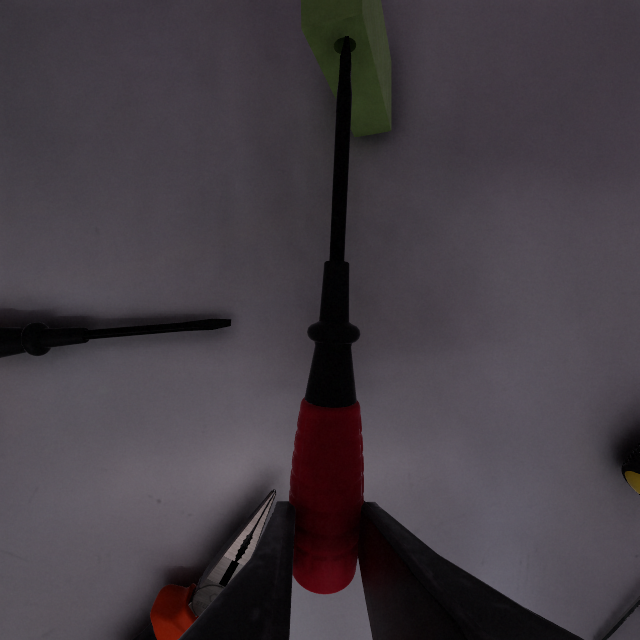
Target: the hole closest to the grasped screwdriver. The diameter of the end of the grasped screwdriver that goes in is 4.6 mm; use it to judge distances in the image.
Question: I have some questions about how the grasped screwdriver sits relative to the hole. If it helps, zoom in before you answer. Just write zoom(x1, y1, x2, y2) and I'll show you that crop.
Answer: zoom(240, 0, 430, 190)
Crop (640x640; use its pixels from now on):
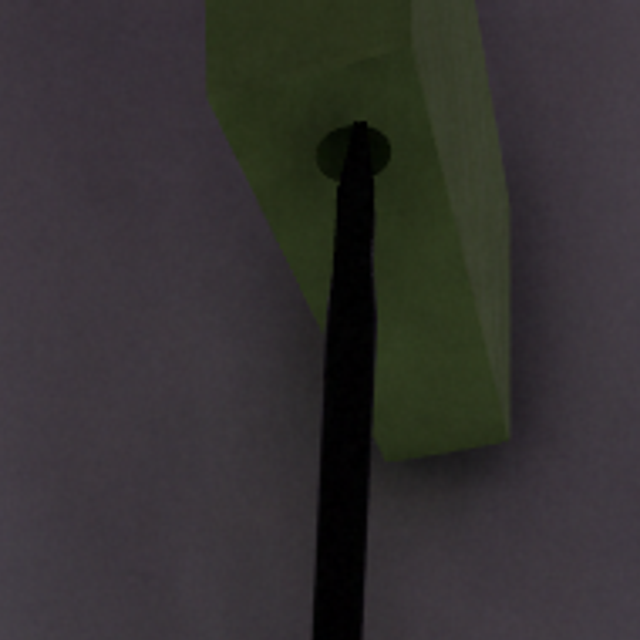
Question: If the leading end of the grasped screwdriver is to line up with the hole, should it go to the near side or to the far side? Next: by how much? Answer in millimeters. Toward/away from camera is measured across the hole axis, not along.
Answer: Far side, 6.8 mm
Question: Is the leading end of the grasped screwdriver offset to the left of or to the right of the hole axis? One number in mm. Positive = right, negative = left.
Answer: +0.7
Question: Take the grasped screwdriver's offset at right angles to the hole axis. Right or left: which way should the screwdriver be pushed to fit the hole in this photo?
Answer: It should be pushed to the left.
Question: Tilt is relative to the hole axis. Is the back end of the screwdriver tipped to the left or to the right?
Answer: left
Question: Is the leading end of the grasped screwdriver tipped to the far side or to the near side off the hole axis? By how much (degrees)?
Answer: Far side, 2 degrees
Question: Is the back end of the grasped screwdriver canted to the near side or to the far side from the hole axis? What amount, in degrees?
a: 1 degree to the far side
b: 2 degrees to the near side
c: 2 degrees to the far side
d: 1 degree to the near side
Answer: b
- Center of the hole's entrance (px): (353, 154)
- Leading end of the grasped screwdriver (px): (360, 126)
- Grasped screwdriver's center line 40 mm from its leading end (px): (339, 592)
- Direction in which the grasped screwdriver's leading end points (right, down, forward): [0.04, -1.00, -0.05]
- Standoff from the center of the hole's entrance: 2.5 mm
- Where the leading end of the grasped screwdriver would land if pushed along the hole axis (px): (359, 95)
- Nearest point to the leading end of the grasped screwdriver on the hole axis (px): (353, 183)
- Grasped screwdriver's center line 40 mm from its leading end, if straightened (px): (364, 596)
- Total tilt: 4 degrees
